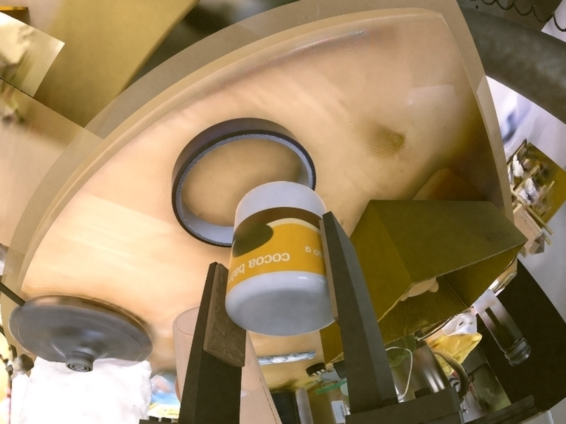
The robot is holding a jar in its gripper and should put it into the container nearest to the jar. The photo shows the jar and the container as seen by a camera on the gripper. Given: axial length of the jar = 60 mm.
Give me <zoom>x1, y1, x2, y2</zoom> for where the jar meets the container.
<zoom>140, 120, 410, 390</zoom>
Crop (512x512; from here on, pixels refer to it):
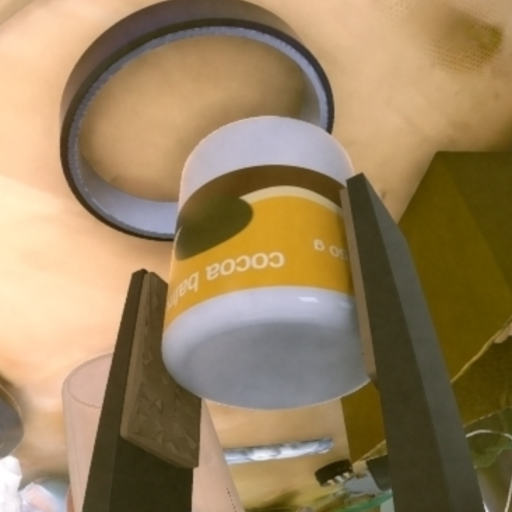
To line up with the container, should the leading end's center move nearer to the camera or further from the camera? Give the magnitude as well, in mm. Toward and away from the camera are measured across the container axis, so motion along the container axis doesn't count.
15 mm nearer
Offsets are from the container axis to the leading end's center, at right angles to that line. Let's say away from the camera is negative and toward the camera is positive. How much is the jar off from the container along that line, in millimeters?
-15 mm
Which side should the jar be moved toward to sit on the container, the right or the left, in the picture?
left
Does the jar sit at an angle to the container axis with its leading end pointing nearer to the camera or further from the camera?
Further
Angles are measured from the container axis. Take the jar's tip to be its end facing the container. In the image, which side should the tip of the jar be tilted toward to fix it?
Left
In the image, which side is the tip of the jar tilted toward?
Right
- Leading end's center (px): x=267, y=183
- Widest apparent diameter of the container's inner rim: 248 px
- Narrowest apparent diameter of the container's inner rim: 191 px
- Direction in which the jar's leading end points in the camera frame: [-0.04, -0.68, 0.73]
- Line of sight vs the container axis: 41°
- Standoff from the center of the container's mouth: 8 mm
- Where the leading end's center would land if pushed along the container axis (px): x=260, y=166
